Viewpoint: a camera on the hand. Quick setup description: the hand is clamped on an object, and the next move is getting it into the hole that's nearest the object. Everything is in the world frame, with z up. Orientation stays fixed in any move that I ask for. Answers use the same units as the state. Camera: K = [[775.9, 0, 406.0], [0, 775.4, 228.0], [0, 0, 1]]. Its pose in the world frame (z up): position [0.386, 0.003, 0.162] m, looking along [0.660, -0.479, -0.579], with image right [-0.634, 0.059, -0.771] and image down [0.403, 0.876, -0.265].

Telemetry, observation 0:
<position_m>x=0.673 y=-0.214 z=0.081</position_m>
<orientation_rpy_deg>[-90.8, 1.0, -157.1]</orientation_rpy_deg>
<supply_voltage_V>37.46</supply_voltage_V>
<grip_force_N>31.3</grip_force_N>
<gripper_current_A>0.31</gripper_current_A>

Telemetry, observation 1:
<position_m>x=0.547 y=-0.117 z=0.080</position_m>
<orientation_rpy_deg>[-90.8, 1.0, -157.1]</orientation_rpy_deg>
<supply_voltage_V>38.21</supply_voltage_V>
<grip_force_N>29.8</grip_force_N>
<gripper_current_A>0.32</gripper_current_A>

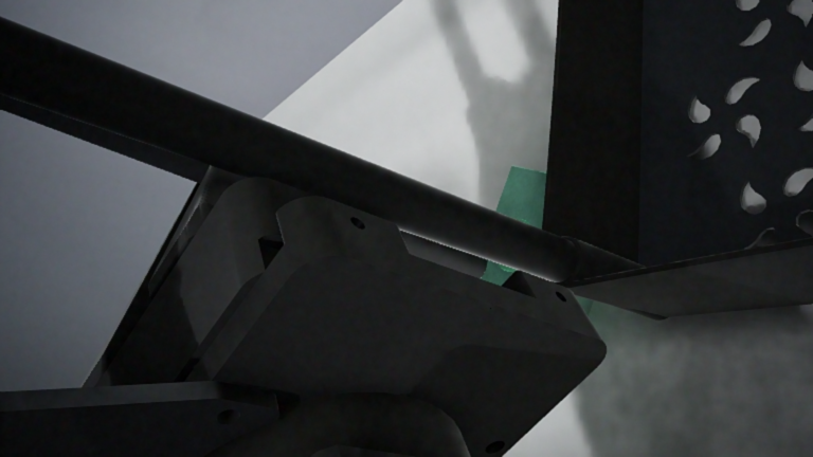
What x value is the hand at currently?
0.547 m
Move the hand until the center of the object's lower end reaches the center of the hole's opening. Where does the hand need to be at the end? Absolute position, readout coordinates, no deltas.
x=0.541 y=-0.126 z=0.067
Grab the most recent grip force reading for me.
29.8 N
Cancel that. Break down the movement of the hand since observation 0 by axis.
x=-0.126 y=0.097 z=-0.001
